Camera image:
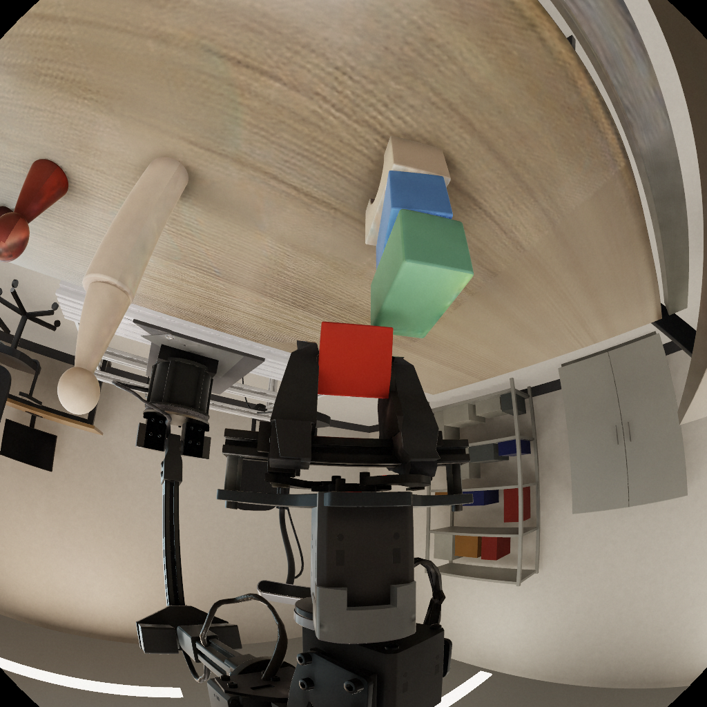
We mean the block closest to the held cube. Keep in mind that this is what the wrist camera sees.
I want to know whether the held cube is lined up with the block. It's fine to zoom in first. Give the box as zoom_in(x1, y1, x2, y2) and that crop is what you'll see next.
zoom_in(200, 180, 530, 510)
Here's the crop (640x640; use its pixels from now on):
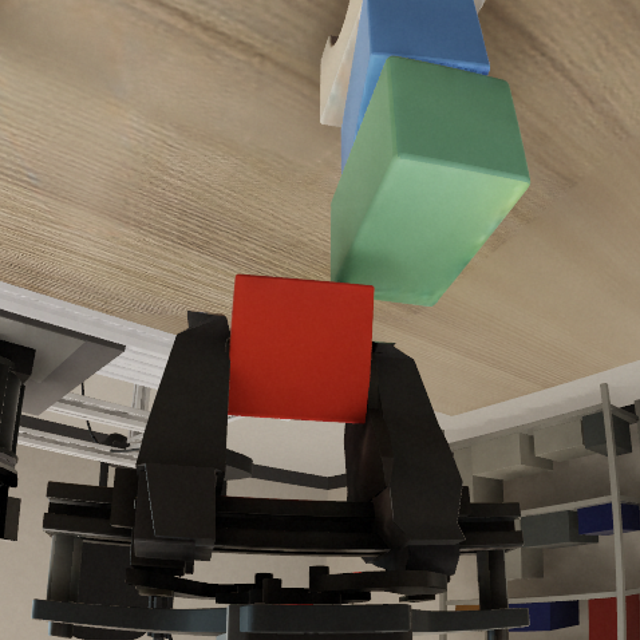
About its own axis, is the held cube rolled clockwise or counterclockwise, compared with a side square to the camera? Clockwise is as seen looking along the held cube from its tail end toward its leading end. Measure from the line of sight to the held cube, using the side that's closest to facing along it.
Clockwise
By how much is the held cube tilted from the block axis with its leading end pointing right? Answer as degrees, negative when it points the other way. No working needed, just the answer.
3
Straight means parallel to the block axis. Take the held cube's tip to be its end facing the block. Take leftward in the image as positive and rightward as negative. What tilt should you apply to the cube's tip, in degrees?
3°
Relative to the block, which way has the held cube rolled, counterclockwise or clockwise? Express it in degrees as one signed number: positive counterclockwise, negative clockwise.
2
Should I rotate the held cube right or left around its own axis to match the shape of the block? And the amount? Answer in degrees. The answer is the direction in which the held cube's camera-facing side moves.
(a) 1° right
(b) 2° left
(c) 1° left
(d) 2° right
d
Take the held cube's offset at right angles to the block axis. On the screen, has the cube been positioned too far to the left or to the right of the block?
It has been positioned too far to the left.
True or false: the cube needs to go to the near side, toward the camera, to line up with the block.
True
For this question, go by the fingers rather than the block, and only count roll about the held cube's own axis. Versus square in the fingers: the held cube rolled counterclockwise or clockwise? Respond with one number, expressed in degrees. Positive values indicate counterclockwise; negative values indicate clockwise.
2
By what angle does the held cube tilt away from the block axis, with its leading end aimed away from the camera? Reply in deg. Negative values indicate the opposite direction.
-16
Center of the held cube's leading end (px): (297, 291)
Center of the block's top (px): (419, 247)
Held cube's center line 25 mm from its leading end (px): (291, 398)
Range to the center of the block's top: 14.3 cm
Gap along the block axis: 6 mm
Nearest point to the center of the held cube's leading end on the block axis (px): (420, 271)
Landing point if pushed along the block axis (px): (298, 268)
